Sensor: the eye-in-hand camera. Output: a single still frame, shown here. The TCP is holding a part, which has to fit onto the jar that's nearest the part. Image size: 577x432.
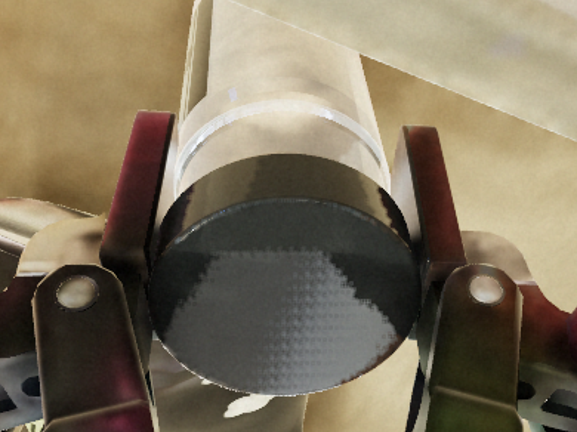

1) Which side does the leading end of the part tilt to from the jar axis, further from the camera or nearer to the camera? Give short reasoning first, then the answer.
If it were straight, the part would be seen about 44° from end-on
It's seen about 40° from end-on
Its tail end leans 44 - 40 = 4° nearer to the camera, so its leading end points further from the camera
=> Further
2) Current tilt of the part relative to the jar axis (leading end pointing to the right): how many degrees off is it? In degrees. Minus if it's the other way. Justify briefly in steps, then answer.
Leading end at [285, 261]
10 mm back along its center line: [287, 300]
If it were straight, that would be at [287, 303]
The difference has a component of 0.2 px to the right
At about 6.08 px/mm, that's 0.2 / 6.08 = 0.0 mm
Its tail end leans asin(0.0 / 10) = 0° that way
=> 0
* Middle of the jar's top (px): [286, 241]
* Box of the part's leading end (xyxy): [155, 152, 410, 347]
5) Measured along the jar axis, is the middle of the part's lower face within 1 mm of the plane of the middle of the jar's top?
No
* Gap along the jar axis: 5.2 mm
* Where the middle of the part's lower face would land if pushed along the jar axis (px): [284, 241]
